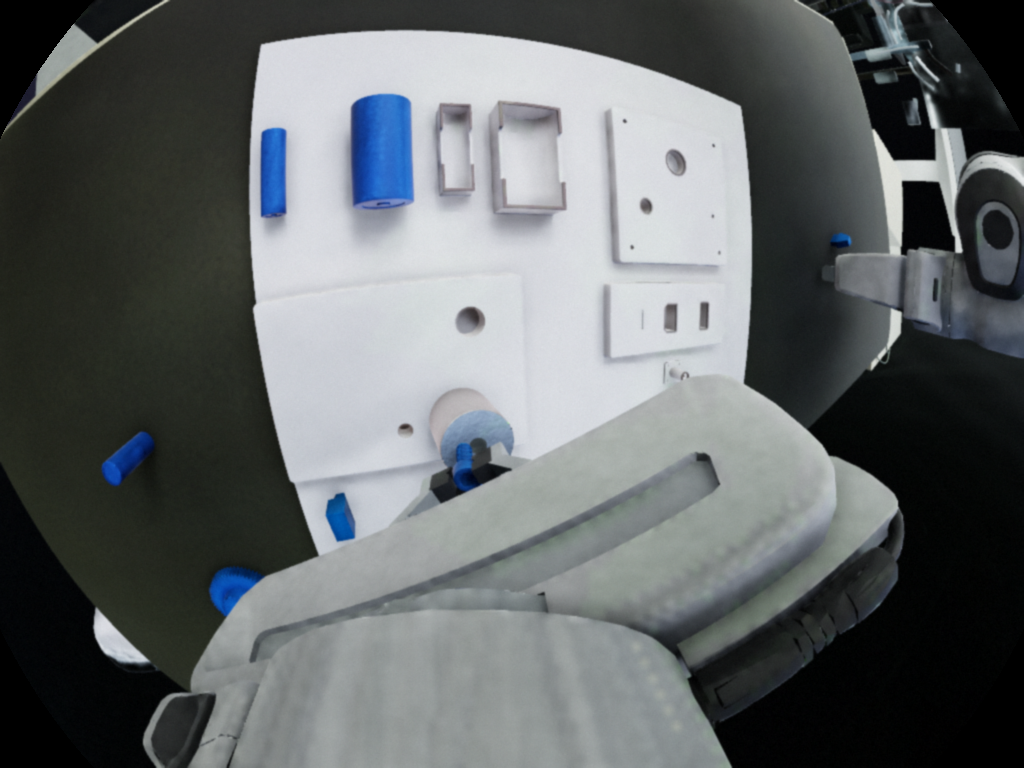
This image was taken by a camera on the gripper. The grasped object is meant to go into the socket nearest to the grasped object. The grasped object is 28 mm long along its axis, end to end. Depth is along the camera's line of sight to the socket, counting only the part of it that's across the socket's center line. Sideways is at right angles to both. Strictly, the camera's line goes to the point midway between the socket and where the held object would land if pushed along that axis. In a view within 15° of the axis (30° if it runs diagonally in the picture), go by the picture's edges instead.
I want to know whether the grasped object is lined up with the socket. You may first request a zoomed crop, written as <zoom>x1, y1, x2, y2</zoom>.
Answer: <zoom>410, 400, 510, 500</zoom>
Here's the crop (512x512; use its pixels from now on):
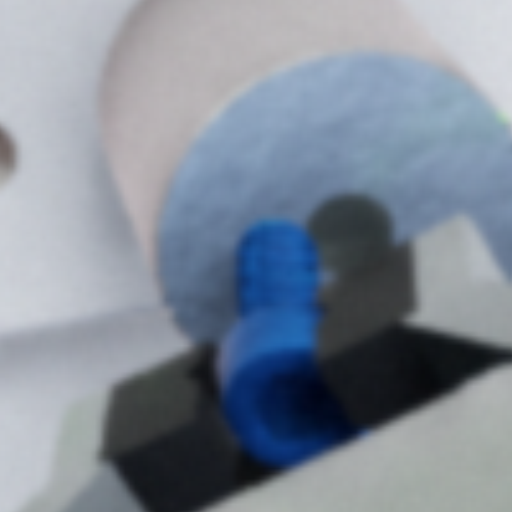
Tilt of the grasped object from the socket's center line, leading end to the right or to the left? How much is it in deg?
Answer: 10° right
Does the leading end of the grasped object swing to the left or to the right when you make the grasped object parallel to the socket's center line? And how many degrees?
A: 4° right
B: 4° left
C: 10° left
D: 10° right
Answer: C
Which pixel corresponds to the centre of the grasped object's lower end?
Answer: [276, 254]
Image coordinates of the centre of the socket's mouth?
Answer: [349, 235]
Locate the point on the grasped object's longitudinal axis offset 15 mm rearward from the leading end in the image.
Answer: [286, 333]
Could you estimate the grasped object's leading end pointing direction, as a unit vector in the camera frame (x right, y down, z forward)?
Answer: [-0.17, -0.32, 0.93]
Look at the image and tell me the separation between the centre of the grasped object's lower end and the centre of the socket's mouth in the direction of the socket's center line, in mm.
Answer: 1.1
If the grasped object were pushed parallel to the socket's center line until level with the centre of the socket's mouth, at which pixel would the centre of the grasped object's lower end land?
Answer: [274, 250]
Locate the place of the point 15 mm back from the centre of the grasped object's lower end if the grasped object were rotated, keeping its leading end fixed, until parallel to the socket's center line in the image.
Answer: [313, 323]
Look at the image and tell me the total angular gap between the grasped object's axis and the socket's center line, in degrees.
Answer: 10
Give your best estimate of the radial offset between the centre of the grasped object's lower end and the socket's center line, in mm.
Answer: 7.6
